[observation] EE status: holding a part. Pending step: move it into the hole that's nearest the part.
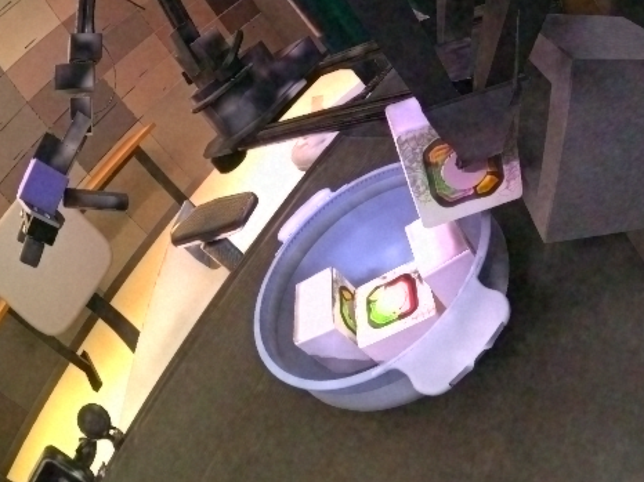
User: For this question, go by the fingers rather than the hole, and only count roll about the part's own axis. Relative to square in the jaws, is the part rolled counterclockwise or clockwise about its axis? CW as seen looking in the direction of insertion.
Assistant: Counterclockwise
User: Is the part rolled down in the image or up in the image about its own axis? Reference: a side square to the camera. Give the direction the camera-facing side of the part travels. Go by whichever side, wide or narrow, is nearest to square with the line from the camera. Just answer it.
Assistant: Down
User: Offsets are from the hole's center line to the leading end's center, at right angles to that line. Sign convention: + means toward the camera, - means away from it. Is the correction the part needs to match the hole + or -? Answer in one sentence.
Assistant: The correction is +.
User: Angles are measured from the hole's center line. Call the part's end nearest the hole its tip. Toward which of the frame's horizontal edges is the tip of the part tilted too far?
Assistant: Toward the top edge
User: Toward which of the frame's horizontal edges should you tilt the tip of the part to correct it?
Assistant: Toward the bottom edge
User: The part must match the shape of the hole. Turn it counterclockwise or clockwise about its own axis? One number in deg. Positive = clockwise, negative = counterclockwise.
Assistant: 0
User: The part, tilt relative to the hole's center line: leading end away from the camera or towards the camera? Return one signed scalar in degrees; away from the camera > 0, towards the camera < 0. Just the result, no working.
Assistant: -1
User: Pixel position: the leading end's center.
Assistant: (505, 136)
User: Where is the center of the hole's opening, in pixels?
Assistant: (531, 126)
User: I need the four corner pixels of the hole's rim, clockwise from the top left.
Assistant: (524, 54), (552, 84), (536, 199), (515, 158)
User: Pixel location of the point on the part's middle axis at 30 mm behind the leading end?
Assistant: (423, 162)
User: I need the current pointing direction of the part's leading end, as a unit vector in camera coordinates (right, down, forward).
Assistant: [0.95, -0.32, 0.03]
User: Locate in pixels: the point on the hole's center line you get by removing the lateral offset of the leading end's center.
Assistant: (514, 127)
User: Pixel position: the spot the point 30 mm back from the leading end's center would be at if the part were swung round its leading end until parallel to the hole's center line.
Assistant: (419, 143)
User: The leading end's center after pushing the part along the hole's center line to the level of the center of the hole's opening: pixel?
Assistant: (522, 135)
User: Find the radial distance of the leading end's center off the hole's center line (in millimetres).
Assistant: 10.9 mm
